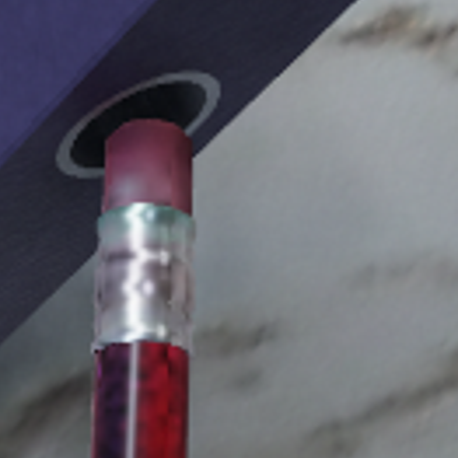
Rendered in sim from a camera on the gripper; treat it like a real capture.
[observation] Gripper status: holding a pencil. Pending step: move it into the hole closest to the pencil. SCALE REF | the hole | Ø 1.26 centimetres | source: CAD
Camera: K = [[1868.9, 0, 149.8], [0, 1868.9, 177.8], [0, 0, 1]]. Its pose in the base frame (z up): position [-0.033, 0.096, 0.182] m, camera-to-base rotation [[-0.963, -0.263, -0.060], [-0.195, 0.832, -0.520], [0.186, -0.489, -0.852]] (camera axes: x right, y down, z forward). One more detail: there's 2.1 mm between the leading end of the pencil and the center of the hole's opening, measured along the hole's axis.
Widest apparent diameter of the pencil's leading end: 88 px
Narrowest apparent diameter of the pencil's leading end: 39 px
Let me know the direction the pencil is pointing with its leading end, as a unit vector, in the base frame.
[0.18, -0.98, 0.09]
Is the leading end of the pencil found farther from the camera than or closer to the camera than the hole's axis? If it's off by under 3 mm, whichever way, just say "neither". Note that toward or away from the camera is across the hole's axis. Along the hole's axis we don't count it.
neither
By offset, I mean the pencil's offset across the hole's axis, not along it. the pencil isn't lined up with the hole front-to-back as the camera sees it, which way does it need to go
back, away from the camera
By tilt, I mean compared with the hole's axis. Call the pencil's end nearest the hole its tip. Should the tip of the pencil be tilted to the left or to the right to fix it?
The tip should be tilted to the left.
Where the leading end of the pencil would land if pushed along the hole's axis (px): [139, 114]
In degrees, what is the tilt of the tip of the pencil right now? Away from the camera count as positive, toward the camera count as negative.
+6°
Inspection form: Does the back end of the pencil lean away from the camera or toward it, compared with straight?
The back end leans 6° toward the camera.
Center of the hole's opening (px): [138, 125]
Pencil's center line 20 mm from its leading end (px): [142, 364]
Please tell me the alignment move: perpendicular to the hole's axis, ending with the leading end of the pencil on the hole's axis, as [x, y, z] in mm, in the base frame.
[-0.3, -0.2, -2.1]
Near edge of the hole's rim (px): [124, 97]
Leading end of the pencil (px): [150, 134]
